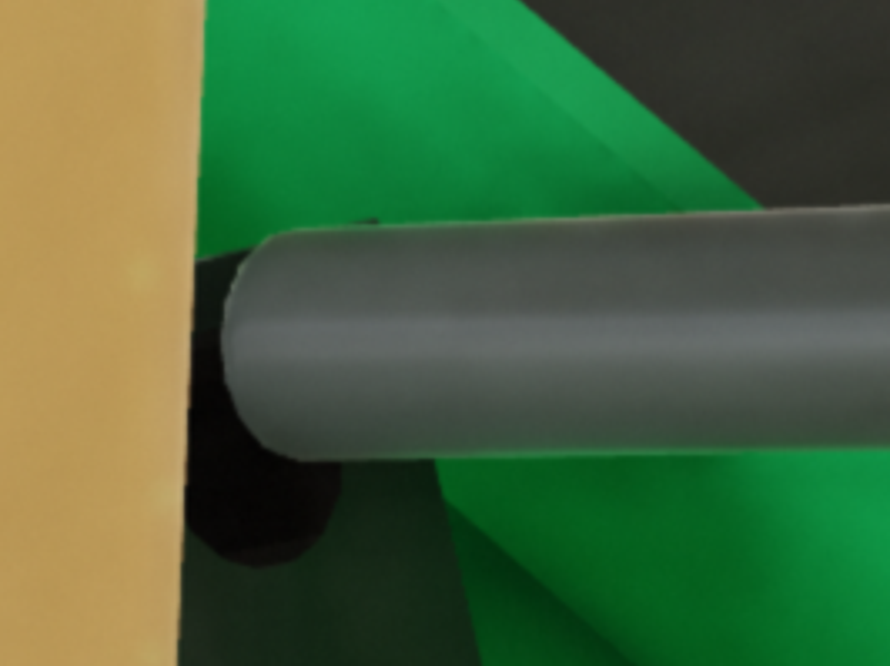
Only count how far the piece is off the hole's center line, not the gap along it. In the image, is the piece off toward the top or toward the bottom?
Top
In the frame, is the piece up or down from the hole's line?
It's up from the line in the frame.
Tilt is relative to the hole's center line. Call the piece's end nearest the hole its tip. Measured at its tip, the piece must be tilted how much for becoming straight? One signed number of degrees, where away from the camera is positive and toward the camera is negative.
+10.2°
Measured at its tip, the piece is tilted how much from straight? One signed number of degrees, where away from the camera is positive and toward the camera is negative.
-10.2°
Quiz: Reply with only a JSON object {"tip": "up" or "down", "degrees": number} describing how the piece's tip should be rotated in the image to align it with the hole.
{"tip": "down", "degrees": 8.8}
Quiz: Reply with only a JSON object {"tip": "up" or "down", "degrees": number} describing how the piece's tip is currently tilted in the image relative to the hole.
{"tip": "up", "degrees": 8.8}
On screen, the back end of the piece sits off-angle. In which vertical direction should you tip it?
Up
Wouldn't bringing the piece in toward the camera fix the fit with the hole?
No
